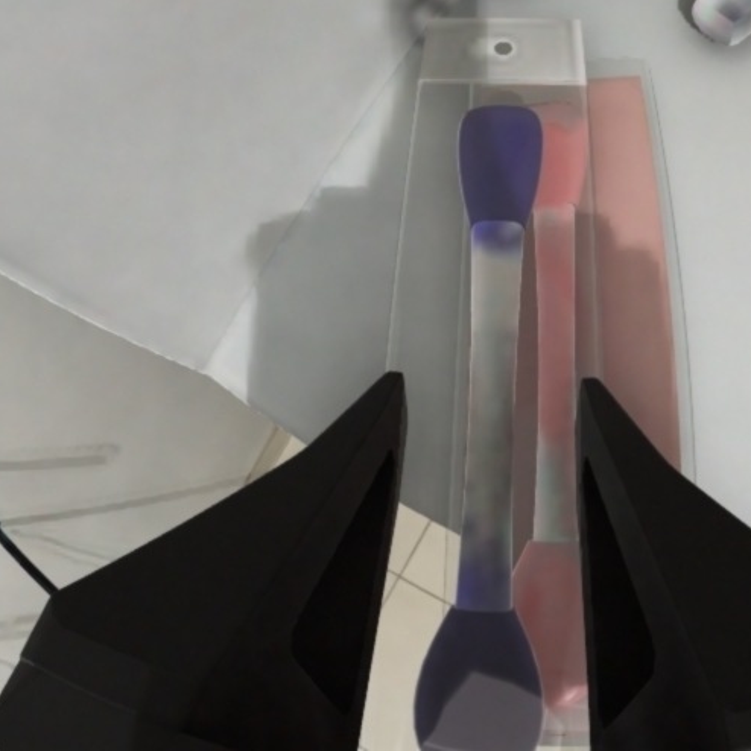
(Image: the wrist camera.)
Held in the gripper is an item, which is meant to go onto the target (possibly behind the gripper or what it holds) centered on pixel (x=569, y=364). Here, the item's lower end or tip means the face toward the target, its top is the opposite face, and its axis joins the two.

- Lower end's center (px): (494,359)
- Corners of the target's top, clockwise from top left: (483,105), (637,93), (670,684), (460,683)
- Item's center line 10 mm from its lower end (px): (493,348)
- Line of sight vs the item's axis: 12.6 degrees
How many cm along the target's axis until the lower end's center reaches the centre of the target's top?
Can't tell exactly from nearly end-on: about 0.20 to 1.60 cm. A look from the side would settle it.
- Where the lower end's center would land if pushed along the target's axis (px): (502,371)
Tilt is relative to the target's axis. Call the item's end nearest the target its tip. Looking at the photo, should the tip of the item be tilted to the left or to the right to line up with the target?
To the right.
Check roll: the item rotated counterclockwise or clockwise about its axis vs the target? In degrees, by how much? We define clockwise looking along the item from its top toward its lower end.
0.4 degrees clockwise
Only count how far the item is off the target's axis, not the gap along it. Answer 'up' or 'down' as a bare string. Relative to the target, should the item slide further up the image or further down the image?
up
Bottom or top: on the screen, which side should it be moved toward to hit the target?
top
